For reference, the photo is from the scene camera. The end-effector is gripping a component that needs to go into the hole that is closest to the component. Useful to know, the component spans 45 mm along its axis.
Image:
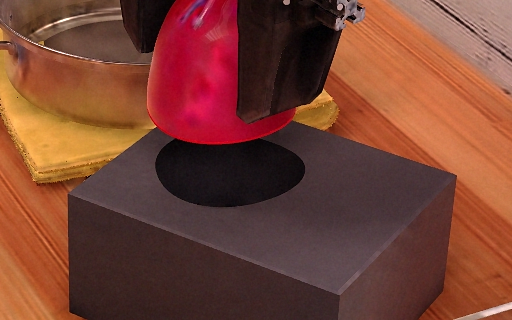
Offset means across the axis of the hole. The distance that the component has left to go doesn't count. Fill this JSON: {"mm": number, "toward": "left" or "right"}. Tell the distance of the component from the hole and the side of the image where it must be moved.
{"mm": 3.1, "toward": "right"}
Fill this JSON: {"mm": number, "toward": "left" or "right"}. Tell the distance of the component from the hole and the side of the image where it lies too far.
{"mm": 3.1, "toward": "left"}
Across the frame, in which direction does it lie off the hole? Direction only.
left
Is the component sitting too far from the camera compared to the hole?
Yes
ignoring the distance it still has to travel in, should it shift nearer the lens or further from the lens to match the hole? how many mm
nearer the lens, 3.9 mm
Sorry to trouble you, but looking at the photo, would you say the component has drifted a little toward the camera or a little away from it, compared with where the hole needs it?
away
